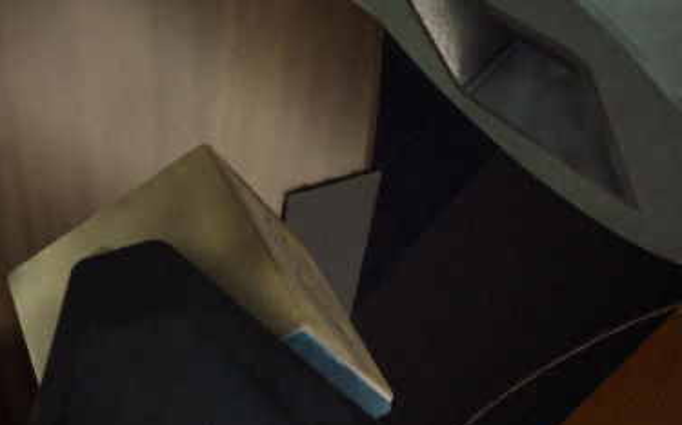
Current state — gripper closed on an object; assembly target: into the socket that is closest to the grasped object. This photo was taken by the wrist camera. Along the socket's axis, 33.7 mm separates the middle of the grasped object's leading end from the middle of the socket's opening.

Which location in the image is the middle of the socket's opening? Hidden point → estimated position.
[507, 78]
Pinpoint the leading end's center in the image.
[305, 275]
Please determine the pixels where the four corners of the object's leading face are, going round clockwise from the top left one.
[200, 130], [302, 240], [406, 413], [310, 327]
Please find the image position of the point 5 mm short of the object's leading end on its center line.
[271, 298]
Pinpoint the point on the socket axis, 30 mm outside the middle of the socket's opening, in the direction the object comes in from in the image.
[330, 254]
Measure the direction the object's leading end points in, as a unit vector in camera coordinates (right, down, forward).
[0.80, -0.56, -0.21]
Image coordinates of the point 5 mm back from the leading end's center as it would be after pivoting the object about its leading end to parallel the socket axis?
[276, 304]
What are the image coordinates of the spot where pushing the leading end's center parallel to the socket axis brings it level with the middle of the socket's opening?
[515, 65]
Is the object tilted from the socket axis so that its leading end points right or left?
right
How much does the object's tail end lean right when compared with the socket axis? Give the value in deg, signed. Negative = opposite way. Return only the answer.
-10
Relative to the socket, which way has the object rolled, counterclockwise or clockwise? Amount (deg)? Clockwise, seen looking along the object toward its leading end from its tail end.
2 deg clockwise
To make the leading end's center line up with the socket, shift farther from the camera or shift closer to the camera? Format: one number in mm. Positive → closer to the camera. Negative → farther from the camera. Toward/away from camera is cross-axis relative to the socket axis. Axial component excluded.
-6.8
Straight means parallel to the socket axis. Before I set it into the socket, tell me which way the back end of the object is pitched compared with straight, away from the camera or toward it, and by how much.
Away from the camera by 4°
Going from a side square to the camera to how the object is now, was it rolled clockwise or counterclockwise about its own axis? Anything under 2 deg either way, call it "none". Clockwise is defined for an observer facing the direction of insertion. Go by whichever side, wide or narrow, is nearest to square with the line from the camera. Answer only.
counterclockwise
